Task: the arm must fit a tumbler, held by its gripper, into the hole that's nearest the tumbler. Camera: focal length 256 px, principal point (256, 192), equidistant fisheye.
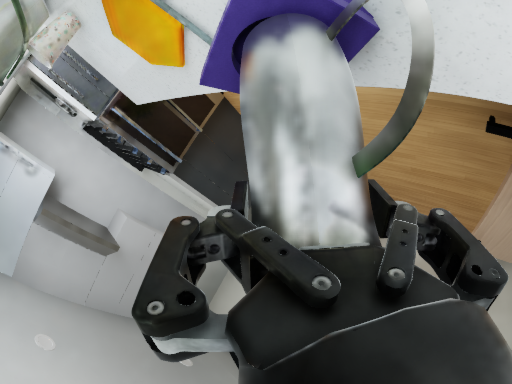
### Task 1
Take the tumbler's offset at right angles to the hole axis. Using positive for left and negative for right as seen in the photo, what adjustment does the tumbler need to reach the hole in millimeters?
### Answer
+9 mm
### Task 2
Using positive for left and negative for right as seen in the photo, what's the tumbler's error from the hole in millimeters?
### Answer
-9 mm
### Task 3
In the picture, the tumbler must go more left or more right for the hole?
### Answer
More left
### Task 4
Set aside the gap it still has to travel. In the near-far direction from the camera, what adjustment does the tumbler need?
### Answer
Move it farther from the camera.
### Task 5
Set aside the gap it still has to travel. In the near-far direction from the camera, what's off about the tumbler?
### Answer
It's too near the camera.
